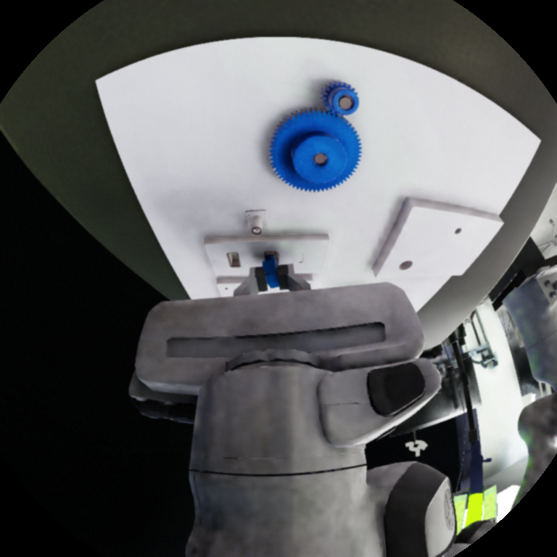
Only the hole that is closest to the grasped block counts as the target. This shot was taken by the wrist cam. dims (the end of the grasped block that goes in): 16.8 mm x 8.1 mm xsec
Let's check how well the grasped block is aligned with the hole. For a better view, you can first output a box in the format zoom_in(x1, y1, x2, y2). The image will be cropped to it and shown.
zoom_in(210, 200, 310, 300)
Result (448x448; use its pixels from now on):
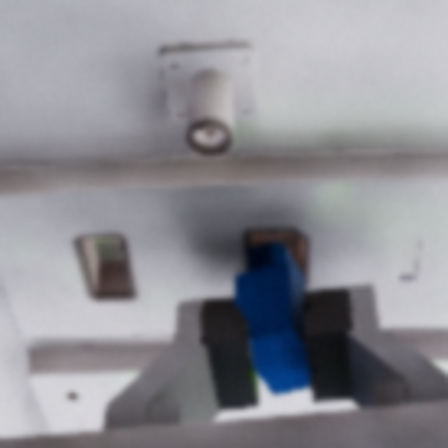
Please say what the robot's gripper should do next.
Turn the grasped block 19° clockwise, as seen from its tail end. Then slide it straight in.
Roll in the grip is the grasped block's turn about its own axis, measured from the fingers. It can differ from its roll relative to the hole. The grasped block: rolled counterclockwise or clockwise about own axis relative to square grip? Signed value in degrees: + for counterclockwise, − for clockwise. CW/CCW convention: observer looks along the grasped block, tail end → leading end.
15
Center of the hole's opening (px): [278, 263]
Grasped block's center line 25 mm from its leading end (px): [283, 361]
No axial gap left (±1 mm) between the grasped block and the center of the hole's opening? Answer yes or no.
Yes
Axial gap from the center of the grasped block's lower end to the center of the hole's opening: 0.5 mm
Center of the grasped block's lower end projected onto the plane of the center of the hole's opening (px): [278, 264]
